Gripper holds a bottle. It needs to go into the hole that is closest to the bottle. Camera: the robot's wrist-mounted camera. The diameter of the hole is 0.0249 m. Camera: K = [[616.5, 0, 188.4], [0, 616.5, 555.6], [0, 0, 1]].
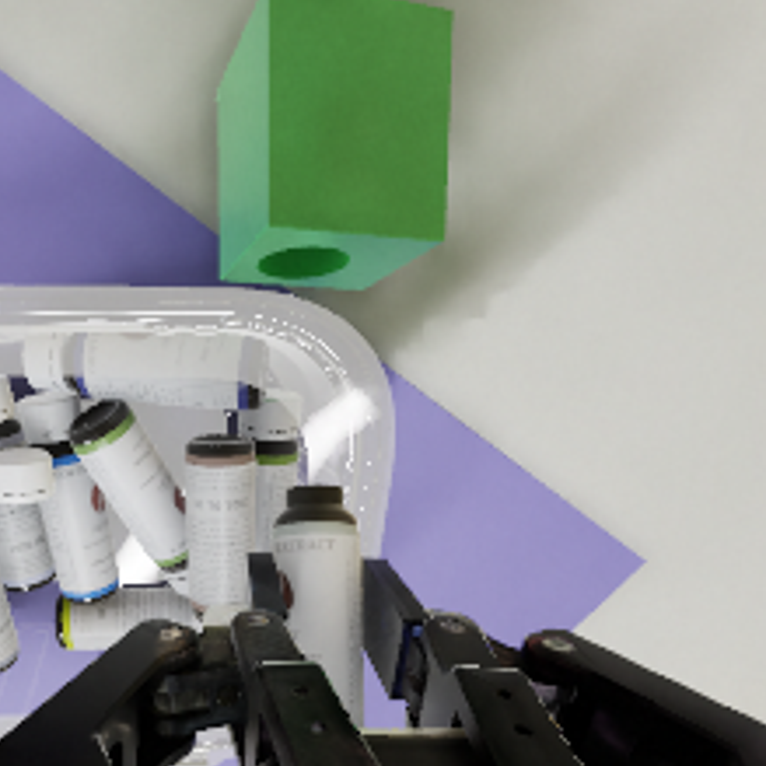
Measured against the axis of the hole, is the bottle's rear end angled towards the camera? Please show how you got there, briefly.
If it were straight, the bottle would be seen about 91° from end-on
It's seen about 77° from end-on
Its rear end leans 91 - 77 = 14° towards the camera, so its leading end points away from the camera
So: yes

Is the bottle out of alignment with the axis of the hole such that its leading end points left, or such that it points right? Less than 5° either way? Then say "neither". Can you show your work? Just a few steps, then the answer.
Leading end at [314, 491]
30 mm back along its center line: [315, 599]
If it were straight, that would be at [312, 597]
The difference has a component of 2.5 px right
At about 3.68 px/mm, that's 2.5 / 3.68 = 0.7 mm
Its rear end leans asin(0.7 / 30) = 1° that way, so its leading end points left
So: neither

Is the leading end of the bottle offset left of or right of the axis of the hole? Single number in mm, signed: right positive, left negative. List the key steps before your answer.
Leading end at [314, 491], hole at [302, 263]
Gap along the axis ≈ 61.7 mm
Pushed straight in, it lands at [316, 258]
Its miss has a component of 14.2 px right
Scale that way ≈ 3.79 px/mm
Offset = 14.2 / 3.79 = 3.7 mm
So: +3.7
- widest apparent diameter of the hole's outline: 93 px
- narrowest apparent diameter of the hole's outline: 31 px
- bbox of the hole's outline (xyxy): [256, 246, 349, 278]
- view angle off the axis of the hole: 72°
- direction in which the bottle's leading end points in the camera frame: [0.01, -0.99, 0.13]
